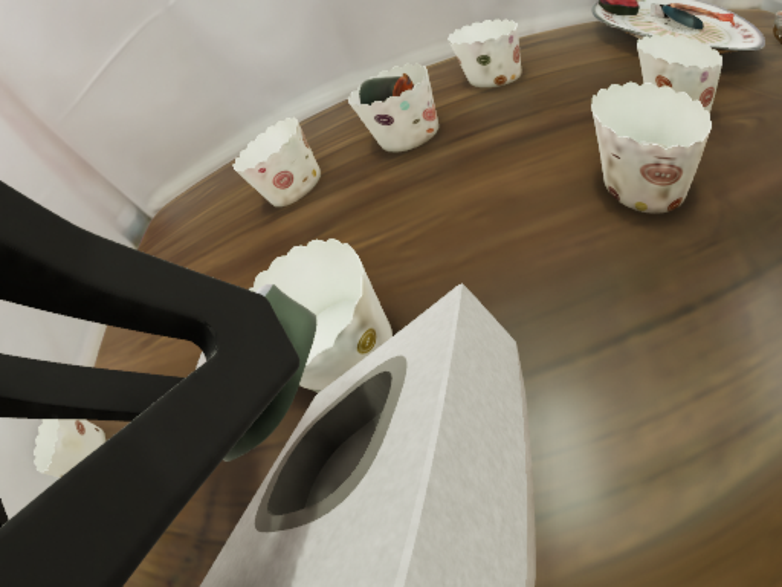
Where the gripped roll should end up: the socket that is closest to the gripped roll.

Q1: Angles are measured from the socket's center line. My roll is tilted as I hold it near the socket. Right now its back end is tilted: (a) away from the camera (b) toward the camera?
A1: b
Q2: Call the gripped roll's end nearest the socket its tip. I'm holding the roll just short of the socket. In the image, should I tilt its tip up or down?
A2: Down
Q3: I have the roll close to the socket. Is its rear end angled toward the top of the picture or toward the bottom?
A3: Bottom
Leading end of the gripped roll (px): (269, 389)
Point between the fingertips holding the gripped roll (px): (241, 375)
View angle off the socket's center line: 73.1°
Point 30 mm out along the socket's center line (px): (220, 347)
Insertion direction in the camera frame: [0.70, 0.70, 0.14]
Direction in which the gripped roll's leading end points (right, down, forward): [0.72, 0.59, 0.36]
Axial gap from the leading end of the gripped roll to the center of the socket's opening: 17 mm
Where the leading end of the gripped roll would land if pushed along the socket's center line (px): (327, 439)
